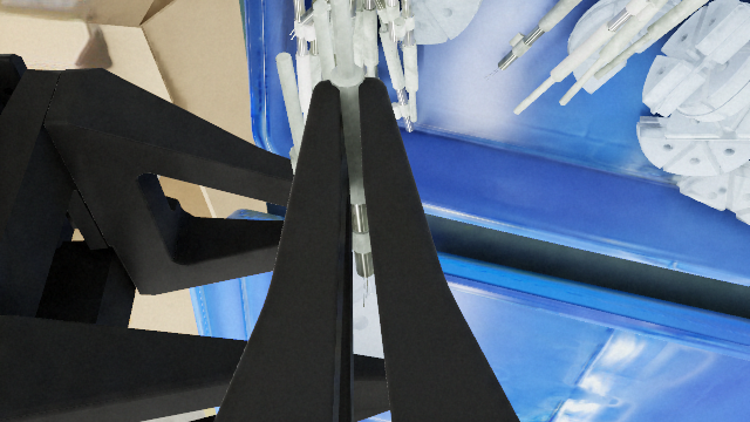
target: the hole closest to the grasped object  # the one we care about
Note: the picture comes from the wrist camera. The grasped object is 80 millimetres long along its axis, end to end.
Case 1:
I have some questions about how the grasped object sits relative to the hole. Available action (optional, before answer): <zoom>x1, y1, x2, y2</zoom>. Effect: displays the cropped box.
<zoom>280, 200, 470, 390</zoom>
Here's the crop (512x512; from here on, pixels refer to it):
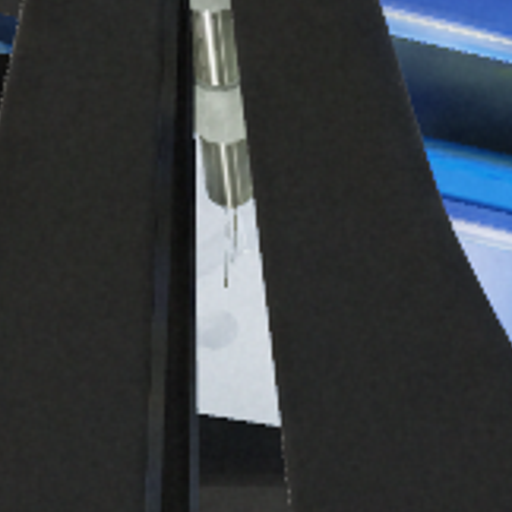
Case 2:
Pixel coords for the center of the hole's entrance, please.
(214, 331)
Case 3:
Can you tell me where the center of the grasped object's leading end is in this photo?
(230, 274)
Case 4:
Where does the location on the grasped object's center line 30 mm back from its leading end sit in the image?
(203, 19)
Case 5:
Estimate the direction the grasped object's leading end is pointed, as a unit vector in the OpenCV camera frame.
[0.04, 0.60, 0.80]
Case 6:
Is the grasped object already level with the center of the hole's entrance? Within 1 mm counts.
no
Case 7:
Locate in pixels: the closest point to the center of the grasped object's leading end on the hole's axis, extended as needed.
(200, 244)
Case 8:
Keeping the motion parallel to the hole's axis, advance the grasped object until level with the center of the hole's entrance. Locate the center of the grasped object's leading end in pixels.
(242, 360)
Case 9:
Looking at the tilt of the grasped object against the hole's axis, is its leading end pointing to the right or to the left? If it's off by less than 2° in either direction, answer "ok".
ok
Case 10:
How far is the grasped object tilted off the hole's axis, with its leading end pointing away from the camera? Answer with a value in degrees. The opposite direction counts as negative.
1
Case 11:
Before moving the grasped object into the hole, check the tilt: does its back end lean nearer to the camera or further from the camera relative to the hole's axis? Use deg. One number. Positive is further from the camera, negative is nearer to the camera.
-1
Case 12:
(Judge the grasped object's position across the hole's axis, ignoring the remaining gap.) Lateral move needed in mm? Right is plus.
-1.7 mm
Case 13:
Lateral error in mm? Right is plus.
1.7 mm
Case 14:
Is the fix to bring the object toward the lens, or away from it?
Away from the lens, 2.8 mm.
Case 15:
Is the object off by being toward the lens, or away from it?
Toward the lens, 2.8 mm.
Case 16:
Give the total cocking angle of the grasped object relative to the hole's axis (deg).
2°
